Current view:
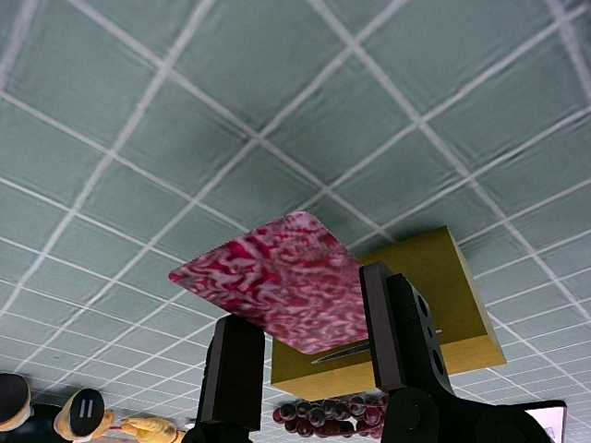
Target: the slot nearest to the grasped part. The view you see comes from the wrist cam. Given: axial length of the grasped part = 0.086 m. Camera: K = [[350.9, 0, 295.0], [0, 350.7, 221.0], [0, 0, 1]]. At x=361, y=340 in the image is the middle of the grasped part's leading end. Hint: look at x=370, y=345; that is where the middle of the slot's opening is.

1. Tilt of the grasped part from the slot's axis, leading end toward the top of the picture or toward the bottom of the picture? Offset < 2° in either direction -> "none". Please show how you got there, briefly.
Leading end at x=361, y=340
50 mm back along its center line: x=296, y=294
If it were straight, that would be at x=297, y=293
The difference has a component of 1.2 px toward the bottom of the picture
At about 2.82 px/mm, that's 1.2 / 2.82 = 0.4 mm
Its back end leans asin(0.4 / 50) = 0° that way
=> none
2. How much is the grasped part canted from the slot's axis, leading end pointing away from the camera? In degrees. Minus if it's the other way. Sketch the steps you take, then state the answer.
If it were straight, the grasped part would be seen about 32° from end-on
It's seen about 33° from end-on
Its back end leans 33 - 32 = 1° further from the camera, so its leading end points nearer to the camera
=> -1
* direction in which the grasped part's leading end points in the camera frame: [0.58, 0.54, 0.61]
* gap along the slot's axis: 9.1 mm
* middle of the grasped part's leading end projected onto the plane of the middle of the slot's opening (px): x=369, y=347
